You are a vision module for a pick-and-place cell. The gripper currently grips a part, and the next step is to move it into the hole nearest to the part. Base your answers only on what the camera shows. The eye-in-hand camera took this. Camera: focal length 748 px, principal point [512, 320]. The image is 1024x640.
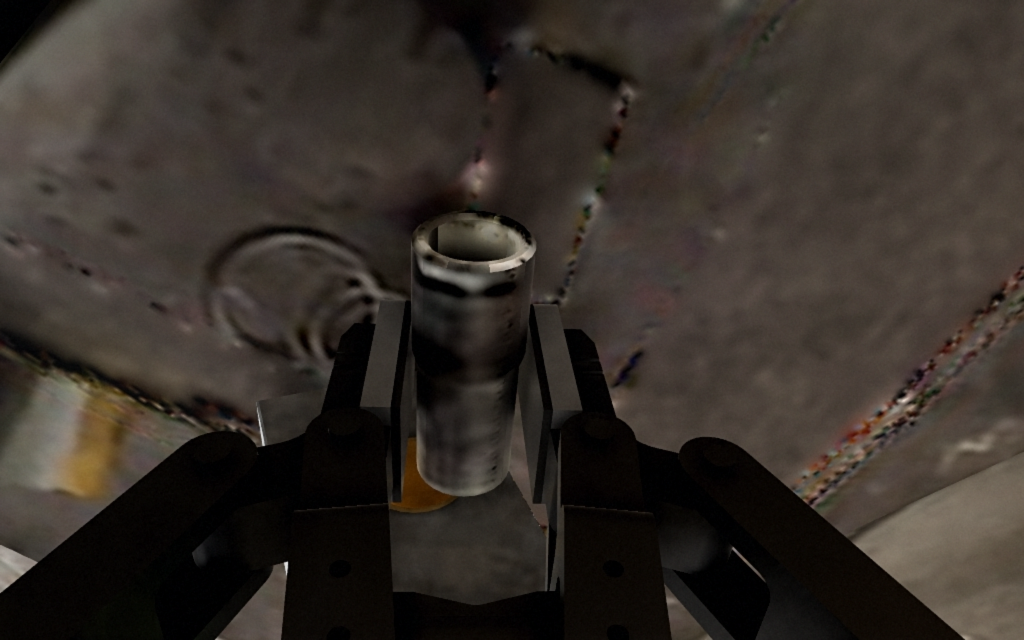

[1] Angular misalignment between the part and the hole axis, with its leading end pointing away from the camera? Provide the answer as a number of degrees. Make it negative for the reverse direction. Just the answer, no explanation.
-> 1
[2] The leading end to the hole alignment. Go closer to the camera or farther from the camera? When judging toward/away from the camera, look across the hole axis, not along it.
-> Farther
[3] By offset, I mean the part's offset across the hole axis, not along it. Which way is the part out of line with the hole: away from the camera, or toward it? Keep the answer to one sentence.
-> It is out of line toward the camera.
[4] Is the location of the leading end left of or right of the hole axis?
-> Right
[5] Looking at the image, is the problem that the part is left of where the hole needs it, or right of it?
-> It's right of it.
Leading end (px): [463, 465]
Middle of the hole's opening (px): [416, 472]
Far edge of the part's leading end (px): [462, 433]
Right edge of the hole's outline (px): [463, 472]
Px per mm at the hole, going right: 4.3
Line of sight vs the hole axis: 46°
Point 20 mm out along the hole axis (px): [416, 407]
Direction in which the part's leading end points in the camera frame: [-0.07, 0.82, 0.56]
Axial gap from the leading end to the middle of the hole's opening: 7.7 mm
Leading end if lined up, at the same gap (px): [416, 448]
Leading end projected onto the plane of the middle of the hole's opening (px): [462, 489]
